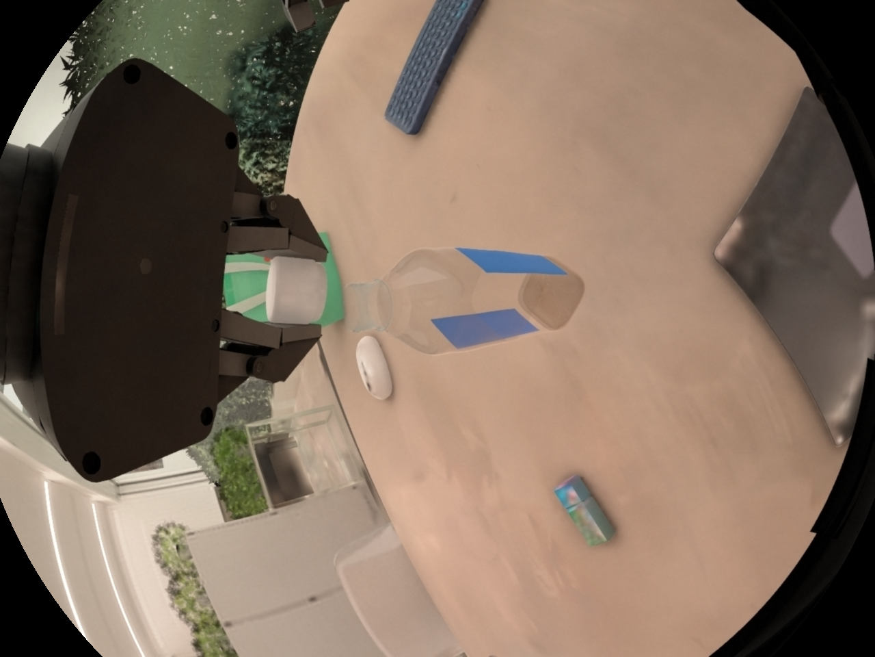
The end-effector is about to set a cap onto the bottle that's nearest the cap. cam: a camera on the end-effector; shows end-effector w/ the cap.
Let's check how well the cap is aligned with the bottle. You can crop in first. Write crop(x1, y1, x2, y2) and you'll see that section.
crop(240, 240, 400, 400)
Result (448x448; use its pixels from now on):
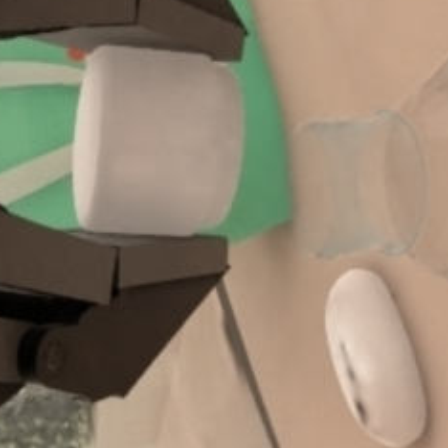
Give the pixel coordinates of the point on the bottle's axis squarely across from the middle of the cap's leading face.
[221, 198]
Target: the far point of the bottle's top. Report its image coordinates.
[286, 190]
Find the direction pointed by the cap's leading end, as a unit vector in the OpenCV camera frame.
[0.78, 0.03, 0.63]
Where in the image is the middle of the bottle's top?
[313, 189]
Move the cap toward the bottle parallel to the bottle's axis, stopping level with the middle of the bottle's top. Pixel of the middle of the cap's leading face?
[310, 140]
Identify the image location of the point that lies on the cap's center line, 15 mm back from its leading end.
[138, 140]
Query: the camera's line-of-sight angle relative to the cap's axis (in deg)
73
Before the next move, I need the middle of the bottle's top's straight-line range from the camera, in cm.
17.3 cm
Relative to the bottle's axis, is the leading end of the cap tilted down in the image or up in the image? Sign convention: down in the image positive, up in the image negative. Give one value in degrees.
+8
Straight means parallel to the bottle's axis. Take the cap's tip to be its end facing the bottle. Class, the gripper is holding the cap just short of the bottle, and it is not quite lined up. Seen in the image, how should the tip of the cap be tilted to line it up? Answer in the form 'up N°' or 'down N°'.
up 8°
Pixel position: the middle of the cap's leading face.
[218, 146]
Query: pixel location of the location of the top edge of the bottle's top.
[308, 118]
